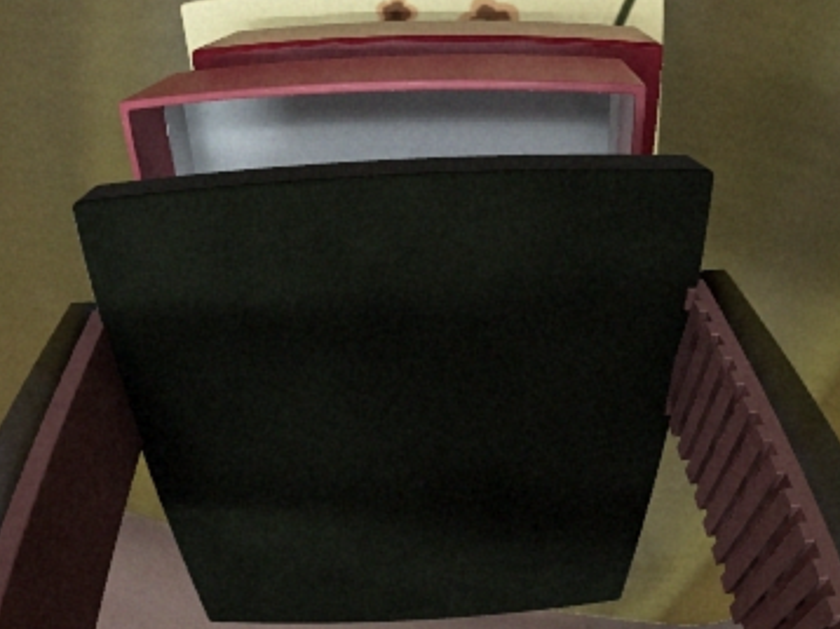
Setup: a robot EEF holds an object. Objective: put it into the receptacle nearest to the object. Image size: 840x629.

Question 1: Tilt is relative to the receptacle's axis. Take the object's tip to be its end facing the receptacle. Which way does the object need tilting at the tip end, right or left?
Right
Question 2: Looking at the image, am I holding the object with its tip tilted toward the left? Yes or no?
Yes
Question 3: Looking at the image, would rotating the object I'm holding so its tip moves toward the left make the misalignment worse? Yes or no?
Yes
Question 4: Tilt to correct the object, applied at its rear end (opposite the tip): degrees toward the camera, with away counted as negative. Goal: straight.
-6°
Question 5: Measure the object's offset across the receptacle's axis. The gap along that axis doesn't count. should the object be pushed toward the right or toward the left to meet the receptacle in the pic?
toward the left
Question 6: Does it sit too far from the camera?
Yes.
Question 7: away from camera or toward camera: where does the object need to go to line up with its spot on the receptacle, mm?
toward camera, 1.8 mm
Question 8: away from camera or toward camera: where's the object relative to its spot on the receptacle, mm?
away from camera, 1.8 mm
